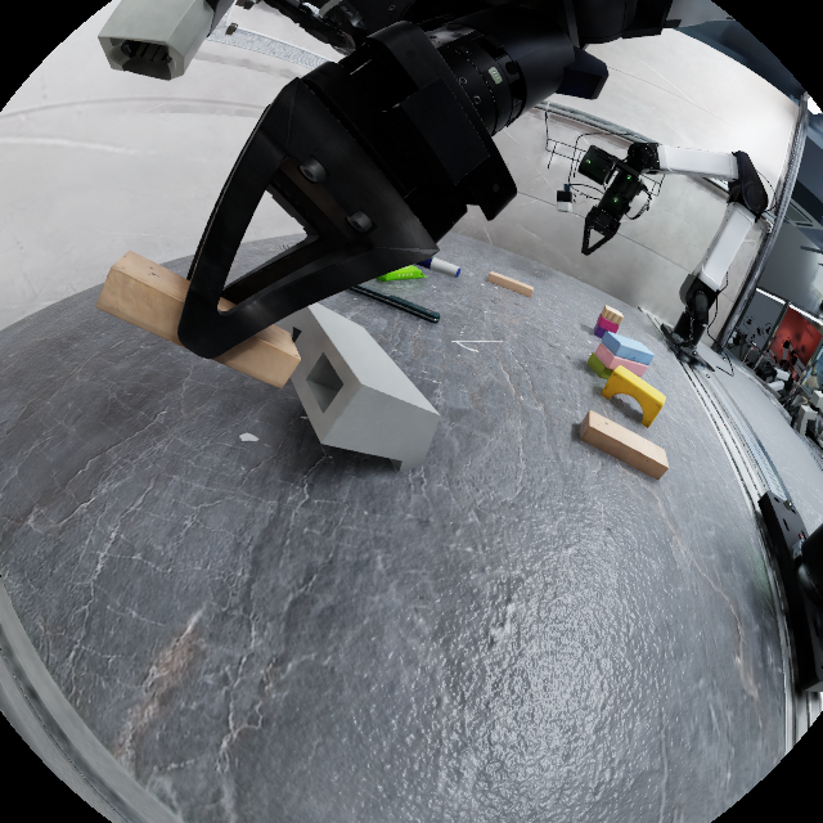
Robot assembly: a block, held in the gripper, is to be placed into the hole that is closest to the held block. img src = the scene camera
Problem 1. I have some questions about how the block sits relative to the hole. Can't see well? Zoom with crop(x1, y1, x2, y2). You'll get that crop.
crop(10, 160, 380, 530)
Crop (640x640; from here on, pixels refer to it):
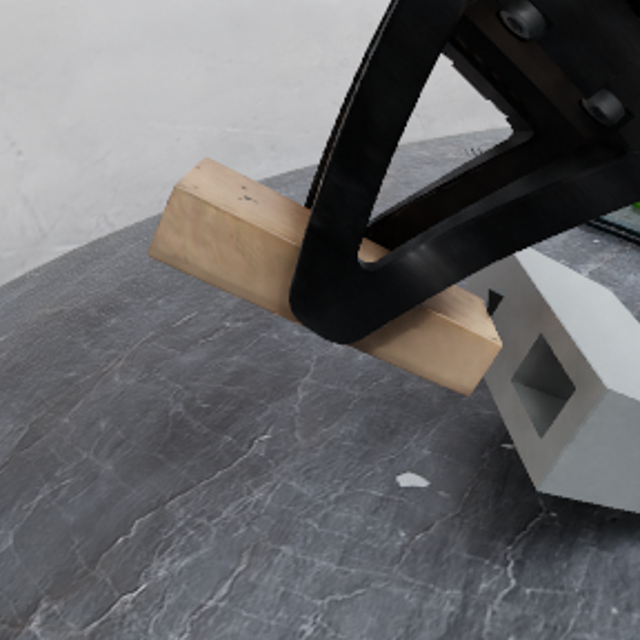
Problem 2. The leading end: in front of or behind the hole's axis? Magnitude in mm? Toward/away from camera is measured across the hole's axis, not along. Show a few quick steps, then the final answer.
Leading end at [476, 345], hole at [540, 383]
Gap along the axis ≈ 17.4 mm
Pushed straight in, it lands at [534, 368]
Its miss has a component of 11.0 px away from the viewer
Scale that way ≈ 2.18 px/mm
Offset = 11.0 / 2.18 = 5.0 mm
Answer: 5.0 mm behind
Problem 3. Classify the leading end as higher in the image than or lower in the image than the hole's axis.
Higher
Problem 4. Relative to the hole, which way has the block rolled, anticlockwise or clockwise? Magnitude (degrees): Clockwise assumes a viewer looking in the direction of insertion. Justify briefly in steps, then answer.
Across its leading end, its midline runs from [460, 370] to [493, 320]
Matched to the hole, that would run from [459, 370] to [493, 320]
So it's rolled about 1° anticlockwise
Answer: 1° anticlockwise
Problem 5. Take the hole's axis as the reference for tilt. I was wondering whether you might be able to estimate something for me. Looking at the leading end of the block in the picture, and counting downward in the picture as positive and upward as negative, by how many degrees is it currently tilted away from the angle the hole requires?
+4°
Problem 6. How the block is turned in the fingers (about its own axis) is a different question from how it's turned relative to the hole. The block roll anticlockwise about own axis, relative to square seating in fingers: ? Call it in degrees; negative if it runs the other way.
-8
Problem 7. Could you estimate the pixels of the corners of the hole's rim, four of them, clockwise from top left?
[541, 332], [576, 388], [541, 440], [510, 379]
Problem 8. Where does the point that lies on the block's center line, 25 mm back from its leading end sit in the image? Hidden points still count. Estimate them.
[382, 301]
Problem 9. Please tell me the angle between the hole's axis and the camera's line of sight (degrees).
57
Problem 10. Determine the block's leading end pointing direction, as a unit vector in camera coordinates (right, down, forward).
[0.62, 0.31, 0.72]
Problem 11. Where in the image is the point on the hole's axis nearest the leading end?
[480, 361]
